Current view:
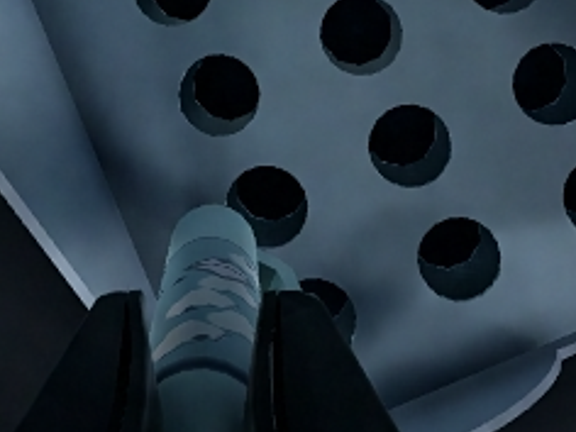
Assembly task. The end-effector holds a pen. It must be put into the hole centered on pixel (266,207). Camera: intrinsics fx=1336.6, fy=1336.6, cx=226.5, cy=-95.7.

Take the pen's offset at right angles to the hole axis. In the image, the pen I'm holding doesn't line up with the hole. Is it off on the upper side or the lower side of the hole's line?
lower

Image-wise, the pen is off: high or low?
Low

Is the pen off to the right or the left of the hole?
It's off to the left.

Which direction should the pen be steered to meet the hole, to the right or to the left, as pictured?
It should be steered to the right.

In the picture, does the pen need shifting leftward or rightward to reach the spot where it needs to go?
It needs shifting rightward.

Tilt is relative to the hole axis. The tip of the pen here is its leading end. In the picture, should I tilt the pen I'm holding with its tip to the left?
No
